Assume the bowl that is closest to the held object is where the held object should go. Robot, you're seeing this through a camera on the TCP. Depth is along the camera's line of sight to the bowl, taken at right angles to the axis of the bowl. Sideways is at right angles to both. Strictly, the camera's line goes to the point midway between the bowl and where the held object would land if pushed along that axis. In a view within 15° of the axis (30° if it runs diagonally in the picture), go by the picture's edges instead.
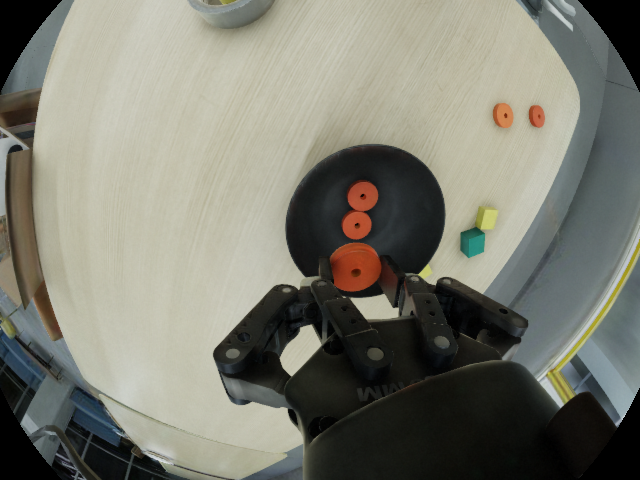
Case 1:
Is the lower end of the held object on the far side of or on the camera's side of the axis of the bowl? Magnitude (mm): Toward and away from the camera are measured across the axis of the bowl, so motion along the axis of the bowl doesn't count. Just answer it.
20 mm to the camera's side
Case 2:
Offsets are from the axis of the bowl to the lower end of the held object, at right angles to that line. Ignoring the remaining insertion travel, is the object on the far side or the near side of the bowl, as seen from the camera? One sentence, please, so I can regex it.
It is on the near side.
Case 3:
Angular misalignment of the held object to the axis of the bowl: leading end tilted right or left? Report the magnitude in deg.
3 degrees right
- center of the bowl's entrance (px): [371, 231]
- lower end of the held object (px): [353, 263]
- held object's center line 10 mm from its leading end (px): [355, 272]
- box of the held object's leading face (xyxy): [327, 241, 378, 282]
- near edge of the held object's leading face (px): [343, 244]
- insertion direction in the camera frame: [-0.06, -0.44, 0.90]
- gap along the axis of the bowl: 69 mm
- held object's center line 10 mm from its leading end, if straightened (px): [356, 271]
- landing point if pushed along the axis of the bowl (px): [340, 226]
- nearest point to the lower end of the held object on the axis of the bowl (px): [393, 268]
